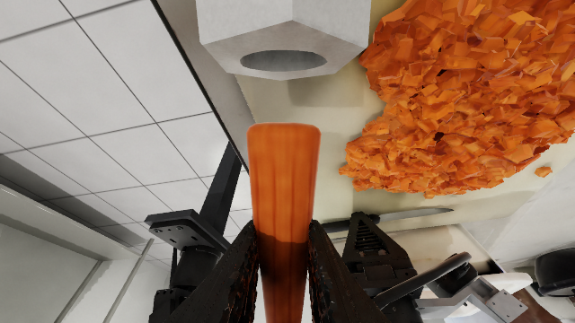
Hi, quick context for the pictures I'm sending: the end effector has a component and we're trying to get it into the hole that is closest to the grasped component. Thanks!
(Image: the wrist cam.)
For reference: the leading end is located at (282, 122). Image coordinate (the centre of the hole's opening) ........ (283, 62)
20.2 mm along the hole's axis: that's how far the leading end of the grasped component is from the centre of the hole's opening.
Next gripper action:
It's lined up and straight, so guide it straight in.

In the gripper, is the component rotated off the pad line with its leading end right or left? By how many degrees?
0 deg
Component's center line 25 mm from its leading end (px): (283, 185)
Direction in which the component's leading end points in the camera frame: [0.00, -0.97, -0.22]
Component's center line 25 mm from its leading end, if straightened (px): (284, 186)
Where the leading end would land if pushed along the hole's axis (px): (281, 62)
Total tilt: 1 deg
